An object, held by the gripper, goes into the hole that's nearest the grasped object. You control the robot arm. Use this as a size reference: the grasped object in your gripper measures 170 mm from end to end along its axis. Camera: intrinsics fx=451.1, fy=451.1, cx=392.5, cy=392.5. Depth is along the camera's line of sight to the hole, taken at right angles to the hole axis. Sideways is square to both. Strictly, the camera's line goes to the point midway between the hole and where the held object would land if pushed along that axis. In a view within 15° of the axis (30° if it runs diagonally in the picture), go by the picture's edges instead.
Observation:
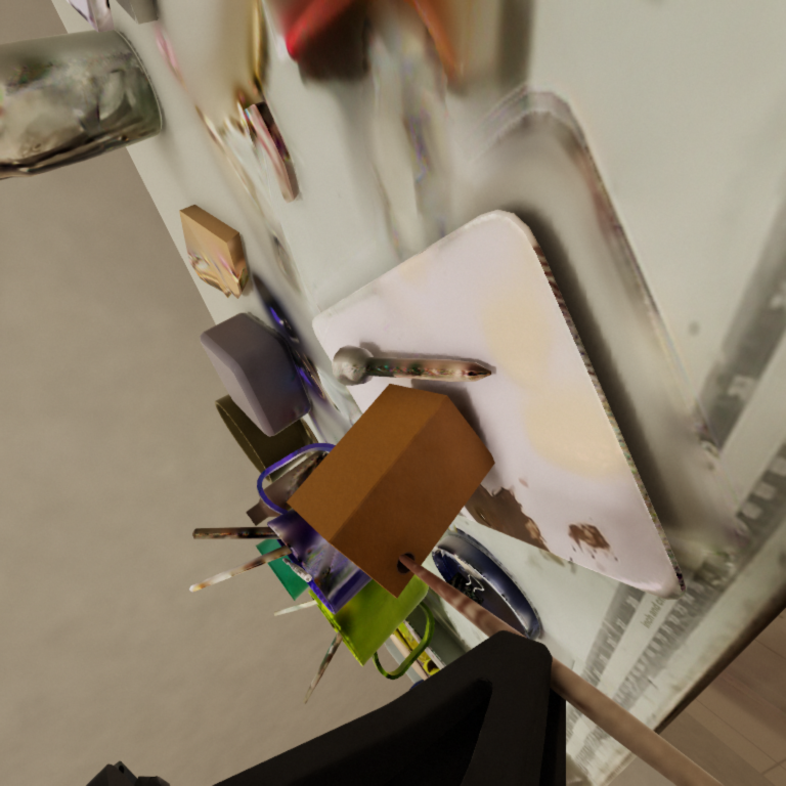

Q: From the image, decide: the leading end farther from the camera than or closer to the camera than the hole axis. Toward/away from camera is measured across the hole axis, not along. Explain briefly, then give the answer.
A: Leading end at (400, 556), hole at (406, 563)
Gap along the axis ≈ 1.5 mm
Pushed straight in, it lands at (398, 555)
Its miss has a component of 10.5 px closer to the camera
Scale that way ≈ 1.85 px/mm
Offset = 10.5 / 1.85 = 5.7 mm
So: Closer
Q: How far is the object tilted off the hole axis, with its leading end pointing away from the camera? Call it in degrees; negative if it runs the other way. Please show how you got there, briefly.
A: If it were straight, the object would be seen about 43° from end-on
It's seen about 32° from end-on
Its rear end leans 43 - 32 = 11° closer to the camera, so its leading end points farther from the camera
So: 11
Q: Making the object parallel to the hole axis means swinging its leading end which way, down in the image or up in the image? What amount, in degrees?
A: 0°
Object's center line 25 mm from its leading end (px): (431, 580)
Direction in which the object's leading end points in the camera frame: [-0.41, 0.00, 0.91]
